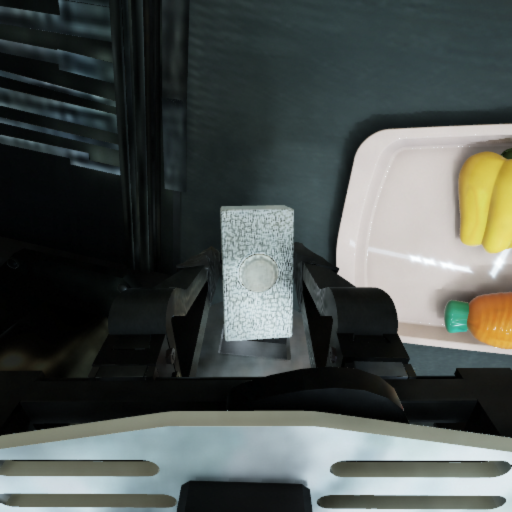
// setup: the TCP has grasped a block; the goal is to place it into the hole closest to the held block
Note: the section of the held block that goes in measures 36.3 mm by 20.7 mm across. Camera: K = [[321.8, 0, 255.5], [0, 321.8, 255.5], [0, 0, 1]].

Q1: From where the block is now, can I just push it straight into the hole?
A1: No. Tilt the block's rear end 7° right and 15° closer to the camera, pivoting on its leading end. Roll it 8° clockwise, as seen from its rear end. Then slide it straight in.
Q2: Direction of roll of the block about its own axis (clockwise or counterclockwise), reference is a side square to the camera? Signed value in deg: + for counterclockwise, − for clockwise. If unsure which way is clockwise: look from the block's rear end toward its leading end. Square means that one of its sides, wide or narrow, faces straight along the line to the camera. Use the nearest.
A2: 7
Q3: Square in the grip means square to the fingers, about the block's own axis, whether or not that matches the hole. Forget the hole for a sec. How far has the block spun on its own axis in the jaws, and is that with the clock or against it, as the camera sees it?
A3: 8 degrees against the clock
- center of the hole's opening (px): (255, 340)
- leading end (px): (256, 331)
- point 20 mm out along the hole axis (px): (258, 313)
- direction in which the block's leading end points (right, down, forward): [0.01, 0.97, 0.23]
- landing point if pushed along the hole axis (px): (255, 341)
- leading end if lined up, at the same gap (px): (256, 330)
